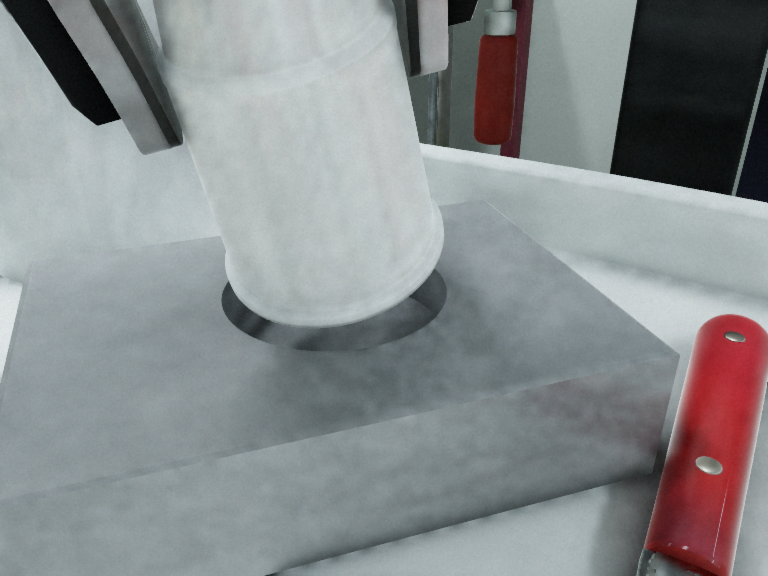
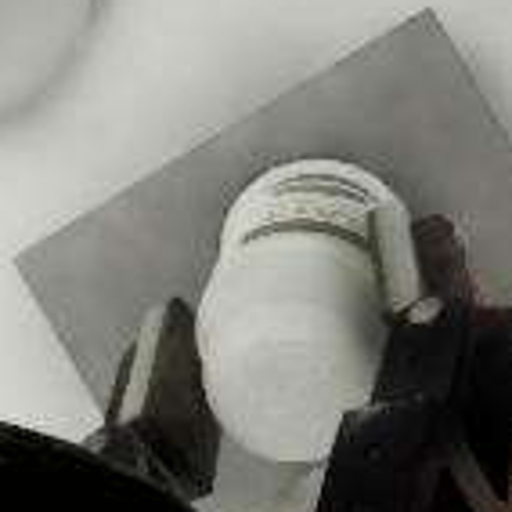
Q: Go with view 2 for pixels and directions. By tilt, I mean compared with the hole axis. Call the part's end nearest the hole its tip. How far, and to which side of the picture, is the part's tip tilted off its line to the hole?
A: 5° to the right

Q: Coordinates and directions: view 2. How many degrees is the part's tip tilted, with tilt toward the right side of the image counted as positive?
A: 5°

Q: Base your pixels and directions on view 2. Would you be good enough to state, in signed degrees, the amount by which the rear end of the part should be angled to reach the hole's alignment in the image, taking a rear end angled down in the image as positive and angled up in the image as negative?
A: -19°

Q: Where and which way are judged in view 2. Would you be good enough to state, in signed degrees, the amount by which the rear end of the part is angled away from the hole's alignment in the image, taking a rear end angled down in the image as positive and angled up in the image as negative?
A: +19°

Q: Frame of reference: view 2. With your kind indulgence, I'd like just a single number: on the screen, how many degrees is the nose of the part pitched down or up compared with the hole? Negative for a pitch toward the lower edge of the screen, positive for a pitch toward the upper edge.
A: +19°
